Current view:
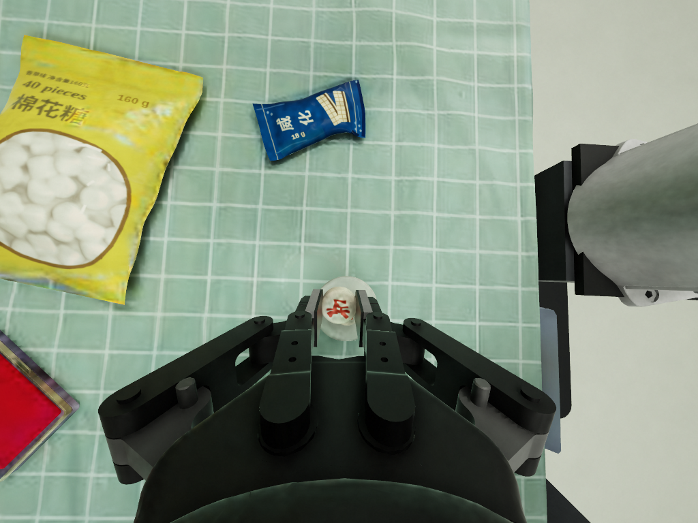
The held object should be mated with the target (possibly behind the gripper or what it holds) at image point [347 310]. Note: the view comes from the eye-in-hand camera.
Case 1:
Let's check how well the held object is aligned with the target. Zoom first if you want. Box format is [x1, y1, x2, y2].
[290, 240, 390, 340]
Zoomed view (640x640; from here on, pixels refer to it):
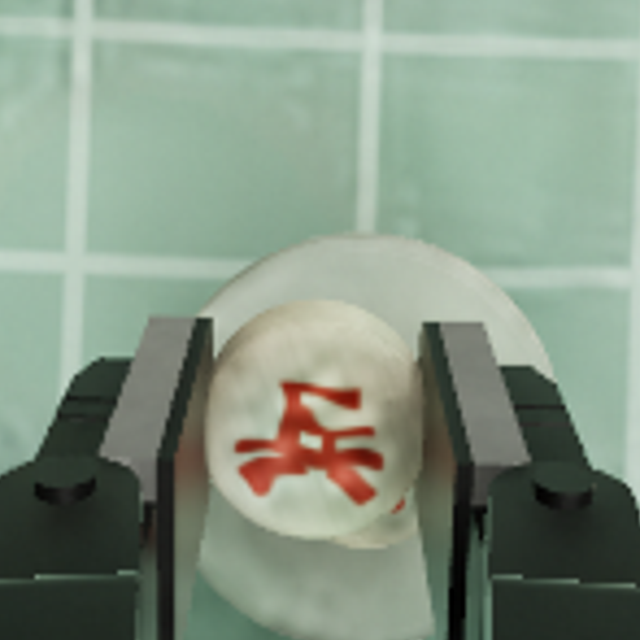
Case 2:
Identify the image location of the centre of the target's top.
(367, 450)
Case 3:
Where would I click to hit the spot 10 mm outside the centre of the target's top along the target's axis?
(370, 463)
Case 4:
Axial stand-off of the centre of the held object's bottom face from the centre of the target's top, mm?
Can't tell exactly when looking along the axis: roughly 8 to 27 mm. A side view would settle it.
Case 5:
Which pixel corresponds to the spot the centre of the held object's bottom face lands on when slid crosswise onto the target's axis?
(372, 475)
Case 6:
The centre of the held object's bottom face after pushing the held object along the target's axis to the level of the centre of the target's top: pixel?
(316, 382)
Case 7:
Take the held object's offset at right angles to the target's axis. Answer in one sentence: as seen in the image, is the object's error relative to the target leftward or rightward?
Its error is leftward.
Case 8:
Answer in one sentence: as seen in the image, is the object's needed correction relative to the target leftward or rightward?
Its needed correction is rightward.
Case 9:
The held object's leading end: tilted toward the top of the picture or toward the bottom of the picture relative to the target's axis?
Up
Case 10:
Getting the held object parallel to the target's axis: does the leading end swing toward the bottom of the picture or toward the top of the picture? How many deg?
Down, 15°
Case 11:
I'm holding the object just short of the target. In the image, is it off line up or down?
up
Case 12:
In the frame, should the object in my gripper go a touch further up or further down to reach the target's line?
down
